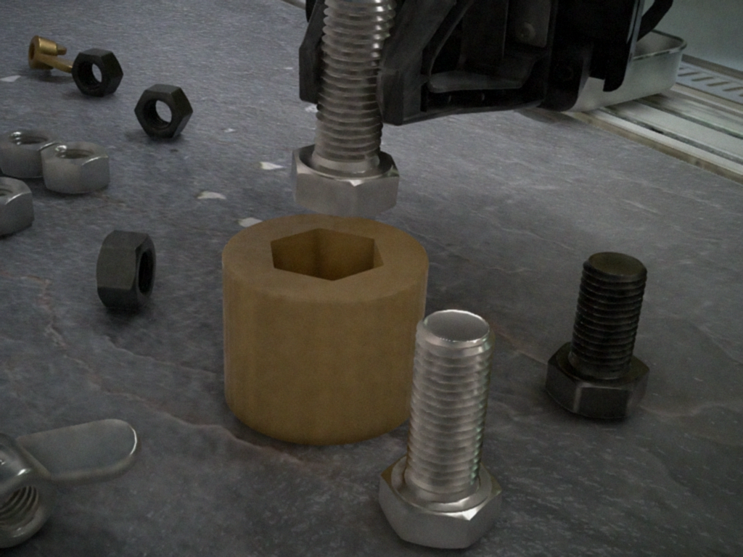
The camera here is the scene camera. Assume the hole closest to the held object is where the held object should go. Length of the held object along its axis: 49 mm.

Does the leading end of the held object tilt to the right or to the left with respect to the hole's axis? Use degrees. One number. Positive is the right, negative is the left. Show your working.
Leading end at (342, 197)
30 mm back along its center line: (353, 77)
If it were straight, that would be at (346, 75)
The difference has a component of 6.9 px to the right
At about 4.39 px/mm, that's 6.9 / 4.39 = 1.6 mm
Its rear end leans asin(1.6 / 30) = 3° that way, so its leading end points to the left
=> -3
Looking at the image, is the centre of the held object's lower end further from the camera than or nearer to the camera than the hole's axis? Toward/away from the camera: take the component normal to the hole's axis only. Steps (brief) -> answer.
Leading end at (342, 197), hole at (326, 253)
Gap along the axis ≈ 16.6 mm
Pushed straight in, it lands at (339, 259)
Its miss has a component of 6.2 px nearer to the camera
Scale that way ≈ 1.7 px/mm
Offset = 6.2 / 1.7 = 3.6 mm
=> Nearer
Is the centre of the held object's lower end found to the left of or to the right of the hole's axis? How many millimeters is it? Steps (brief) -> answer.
Leading end at (342, 197), hole at (326, 253)
Gap along the axis ≈ 16.6 mm
Pushed straight in, it lands at (339, 259)
Its miss has a component of 13.8 px to the right
Scale that way ≈ 4.0 px/mm
Offset = 13.8 / 4.0 = 3.4 mm
=> Right, 3.4 mm
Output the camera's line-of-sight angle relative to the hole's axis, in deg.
65 deg
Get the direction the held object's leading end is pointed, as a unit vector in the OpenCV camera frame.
[-0.10, 0.88, 0.47]
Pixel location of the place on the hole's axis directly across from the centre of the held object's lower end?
(328, 191)
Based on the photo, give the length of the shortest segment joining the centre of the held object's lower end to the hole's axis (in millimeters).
5.0 mm
